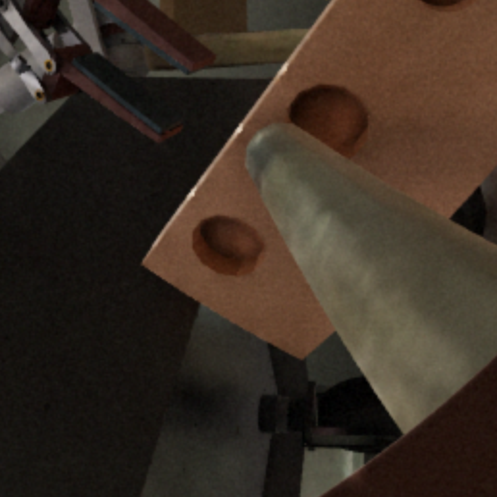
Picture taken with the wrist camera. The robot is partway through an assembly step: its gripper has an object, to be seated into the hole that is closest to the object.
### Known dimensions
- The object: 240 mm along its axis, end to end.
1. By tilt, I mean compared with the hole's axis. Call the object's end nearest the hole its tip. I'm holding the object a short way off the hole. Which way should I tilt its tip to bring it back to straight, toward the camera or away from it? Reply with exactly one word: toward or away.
toward

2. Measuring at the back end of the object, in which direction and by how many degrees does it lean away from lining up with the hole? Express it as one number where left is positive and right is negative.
-15°

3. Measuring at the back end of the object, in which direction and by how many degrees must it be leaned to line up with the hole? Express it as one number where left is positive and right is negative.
+15°

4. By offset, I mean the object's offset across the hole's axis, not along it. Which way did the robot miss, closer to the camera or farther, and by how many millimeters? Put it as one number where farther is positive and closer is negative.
+14.5 mm

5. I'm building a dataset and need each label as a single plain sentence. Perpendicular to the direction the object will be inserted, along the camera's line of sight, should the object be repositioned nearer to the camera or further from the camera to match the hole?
It should be repositioned nearer to the camera.

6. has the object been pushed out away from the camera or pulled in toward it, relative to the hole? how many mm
pushed out away from the camera, 14.5 mm

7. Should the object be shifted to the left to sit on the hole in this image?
No

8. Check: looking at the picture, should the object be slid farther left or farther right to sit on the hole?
Farther right

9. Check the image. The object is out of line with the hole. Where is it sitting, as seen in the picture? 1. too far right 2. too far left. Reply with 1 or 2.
2
